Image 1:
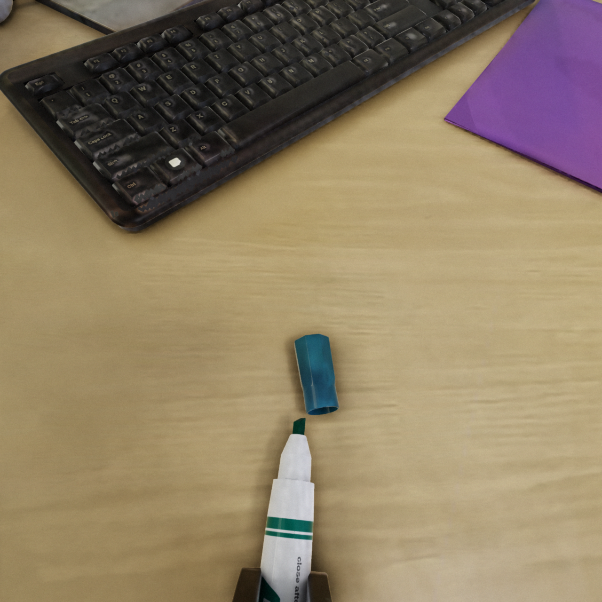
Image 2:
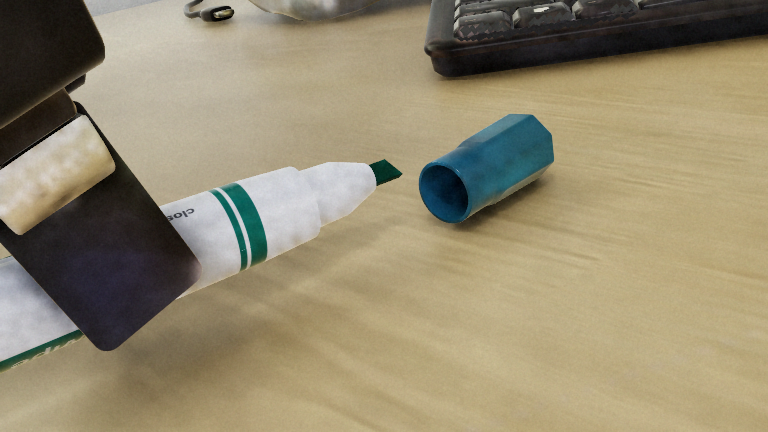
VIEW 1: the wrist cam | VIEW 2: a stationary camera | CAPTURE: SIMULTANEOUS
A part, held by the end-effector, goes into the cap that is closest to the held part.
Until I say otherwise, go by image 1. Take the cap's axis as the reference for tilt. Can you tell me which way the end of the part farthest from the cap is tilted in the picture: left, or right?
Left
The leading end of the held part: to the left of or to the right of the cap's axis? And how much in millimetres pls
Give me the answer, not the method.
Left, 9.4 mm
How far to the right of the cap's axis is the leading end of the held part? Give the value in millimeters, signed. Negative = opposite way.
-9.4
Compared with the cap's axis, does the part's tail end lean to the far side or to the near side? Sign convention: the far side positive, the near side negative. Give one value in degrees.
-2
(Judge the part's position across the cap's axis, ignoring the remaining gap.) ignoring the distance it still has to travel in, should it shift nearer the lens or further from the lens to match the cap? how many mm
further from the lens, 6.3 mm
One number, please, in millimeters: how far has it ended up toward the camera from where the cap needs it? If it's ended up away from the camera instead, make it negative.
+6.3 mm
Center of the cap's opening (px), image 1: [322, 410]
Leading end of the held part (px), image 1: [301, 417]
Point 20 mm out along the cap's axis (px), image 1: [331, 460]
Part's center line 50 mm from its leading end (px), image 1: [287, 561]
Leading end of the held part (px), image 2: [398, 170]
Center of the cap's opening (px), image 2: [443, 193]
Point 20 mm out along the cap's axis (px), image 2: [383, 229]
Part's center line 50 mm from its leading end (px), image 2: [187, 250]
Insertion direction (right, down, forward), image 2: [0.66, -0.38, 0.65]
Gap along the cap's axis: 2.6 mm
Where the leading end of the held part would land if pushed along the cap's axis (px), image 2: [405, 166]
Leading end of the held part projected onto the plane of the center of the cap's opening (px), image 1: [300, 411]
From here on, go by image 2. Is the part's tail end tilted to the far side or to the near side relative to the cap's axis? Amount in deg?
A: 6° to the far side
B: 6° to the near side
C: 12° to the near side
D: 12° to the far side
D
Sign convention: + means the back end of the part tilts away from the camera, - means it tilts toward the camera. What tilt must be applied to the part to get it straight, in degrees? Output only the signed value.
-12
